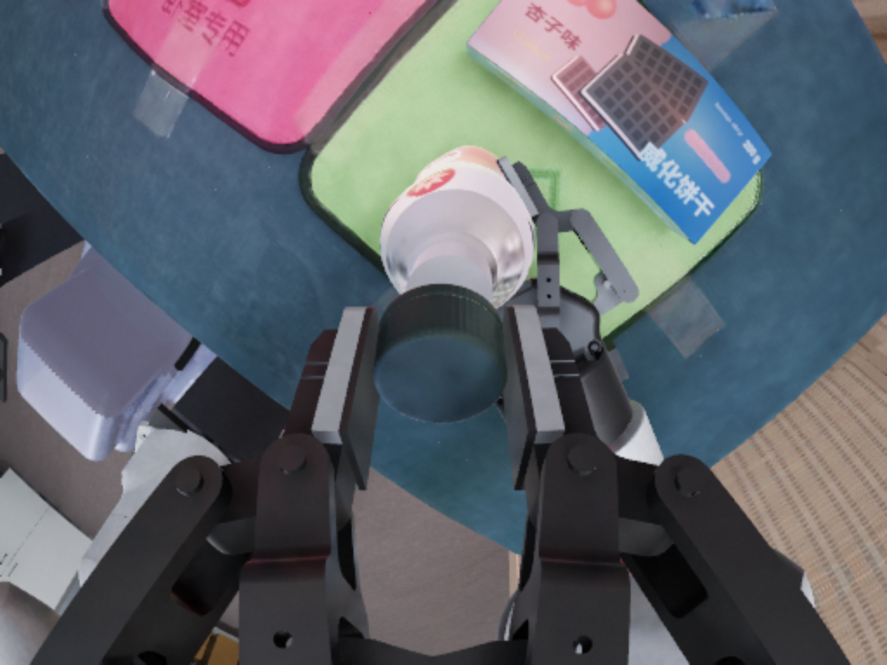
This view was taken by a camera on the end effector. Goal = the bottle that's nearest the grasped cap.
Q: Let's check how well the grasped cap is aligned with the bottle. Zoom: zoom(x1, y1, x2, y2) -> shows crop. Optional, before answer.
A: zoom(360, 200, 610, 450)
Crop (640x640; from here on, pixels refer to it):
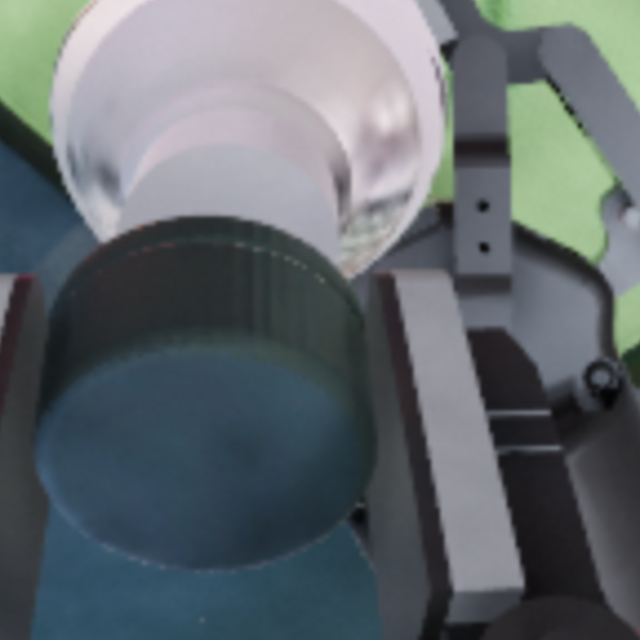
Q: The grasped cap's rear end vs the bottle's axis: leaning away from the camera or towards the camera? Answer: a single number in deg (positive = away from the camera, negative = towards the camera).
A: 11
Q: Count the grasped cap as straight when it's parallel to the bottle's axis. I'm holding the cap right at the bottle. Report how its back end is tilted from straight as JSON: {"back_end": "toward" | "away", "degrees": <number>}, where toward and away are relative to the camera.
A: {"back_end": "away", "degrees": 11}
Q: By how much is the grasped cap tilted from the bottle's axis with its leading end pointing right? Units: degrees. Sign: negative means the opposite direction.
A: -5
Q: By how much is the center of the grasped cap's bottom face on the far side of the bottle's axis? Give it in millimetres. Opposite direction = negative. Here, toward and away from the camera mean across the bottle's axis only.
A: -0.6
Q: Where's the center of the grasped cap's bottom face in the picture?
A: [207, 344]
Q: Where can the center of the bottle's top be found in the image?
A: [227, 250]
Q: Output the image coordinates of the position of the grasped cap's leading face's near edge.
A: [229, 212]
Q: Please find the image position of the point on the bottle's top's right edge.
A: [339, 267]
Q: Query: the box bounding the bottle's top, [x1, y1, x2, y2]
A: [115, 143, 339, 348]
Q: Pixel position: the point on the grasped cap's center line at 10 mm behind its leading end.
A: [205, 413]
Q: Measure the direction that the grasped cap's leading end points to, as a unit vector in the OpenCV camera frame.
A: [0.01, -0.64, 0.77]
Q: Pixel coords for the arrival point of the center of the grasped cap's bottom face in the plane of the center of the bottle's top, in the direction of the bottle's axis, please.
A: [222, 245]
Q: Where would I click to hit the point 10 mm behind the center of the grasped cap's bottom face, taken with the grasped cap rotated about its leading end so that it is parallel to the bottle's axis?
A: [198, 396]
